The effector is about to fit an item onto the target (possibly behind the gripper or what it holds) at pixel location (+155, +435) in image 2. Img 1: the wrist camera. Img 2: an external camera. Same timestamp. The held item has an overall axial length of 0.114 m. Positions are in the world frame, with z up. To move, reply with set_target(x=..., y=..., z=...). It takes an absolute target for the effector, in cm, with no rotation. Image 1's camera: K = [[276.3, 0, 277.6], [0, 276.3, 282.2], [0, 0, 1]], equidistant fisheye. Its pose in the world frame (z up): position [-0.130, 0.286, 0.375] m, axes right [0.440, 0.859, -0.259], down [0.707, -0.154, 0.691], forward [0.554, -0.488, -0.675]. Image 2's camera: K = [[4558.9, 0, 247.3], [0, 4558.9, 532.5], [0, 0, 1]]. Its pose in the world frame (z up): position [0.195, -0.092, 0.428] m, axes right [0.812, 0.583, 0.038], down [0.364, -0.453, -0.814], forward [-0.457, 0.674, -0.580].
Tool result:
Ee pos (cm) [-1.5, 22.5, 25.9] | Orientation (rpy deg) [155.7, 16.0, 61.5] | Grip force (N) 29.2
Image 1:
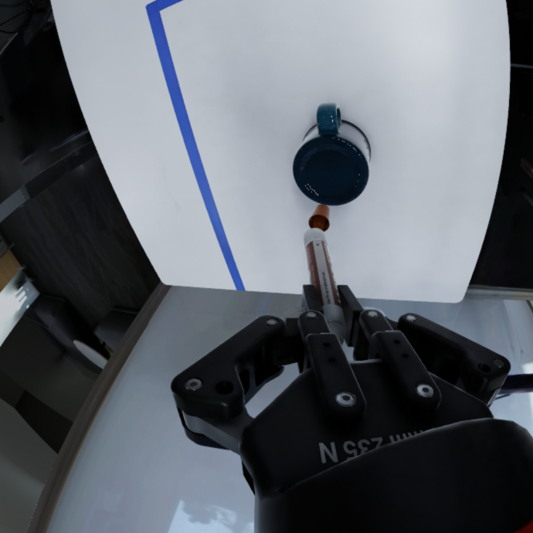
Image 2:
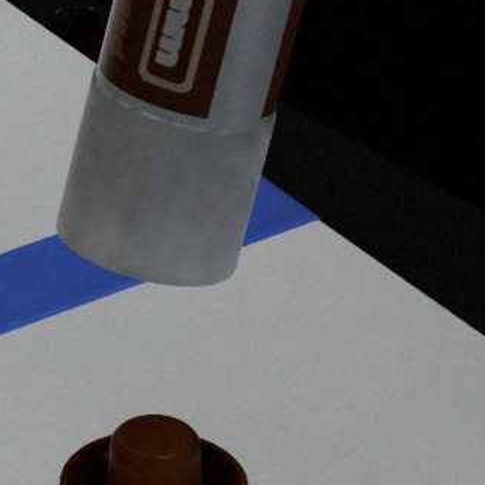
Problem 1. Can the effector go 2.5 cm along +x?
set_target(x=1.0, y=22.5, z=25.9)
